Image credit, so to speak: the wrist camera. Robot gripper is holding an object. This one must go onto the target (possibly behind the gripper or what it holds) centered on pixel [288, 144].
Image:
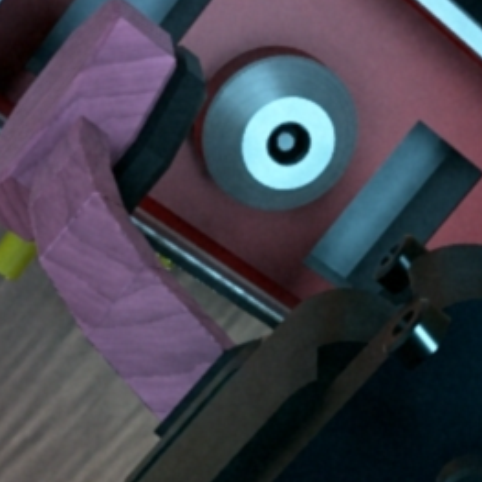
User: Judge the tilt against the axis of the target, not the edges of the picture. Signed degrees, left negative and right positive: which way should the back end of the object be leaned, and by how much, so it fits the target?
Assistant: +8°
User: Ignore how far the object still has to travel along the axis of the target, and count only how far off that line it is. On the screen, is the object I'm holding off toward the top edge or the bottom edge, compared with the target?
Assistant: bottom
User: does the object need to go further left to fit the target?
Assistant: no
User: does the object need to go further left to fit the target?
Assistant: no
